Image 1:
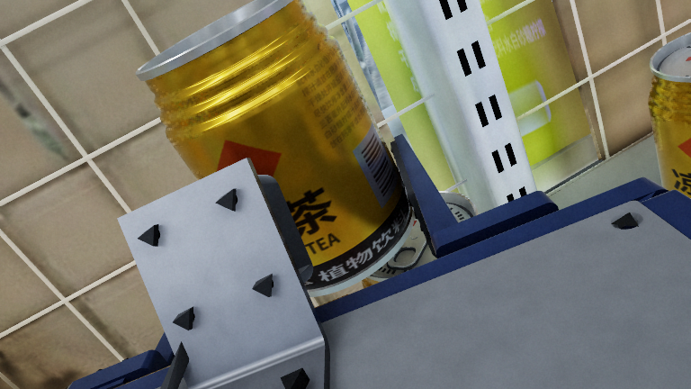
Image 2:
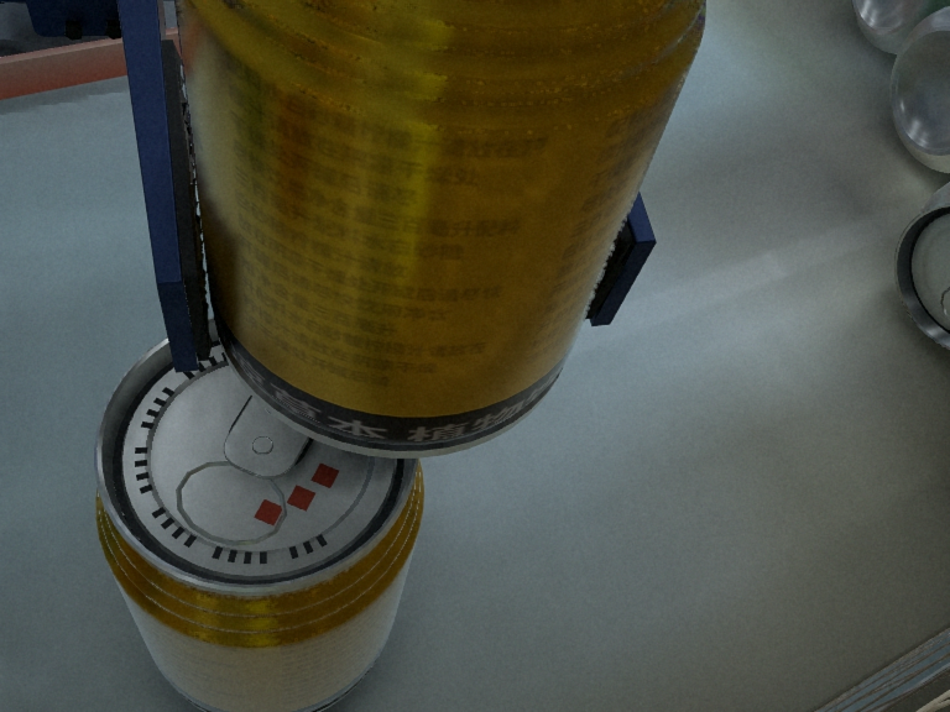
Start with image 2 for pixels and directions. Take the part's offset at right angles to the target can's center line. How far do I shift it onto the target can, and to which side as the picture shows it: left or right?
23 mm to the left
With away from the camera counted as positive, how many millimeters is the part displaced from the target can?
19 mm
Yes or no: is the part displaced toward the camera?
No
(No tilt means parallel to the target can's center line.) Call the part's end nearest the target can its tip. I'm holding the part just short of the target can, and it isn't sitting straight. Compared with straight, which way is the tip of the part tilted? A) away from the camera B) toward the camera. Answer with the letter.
B
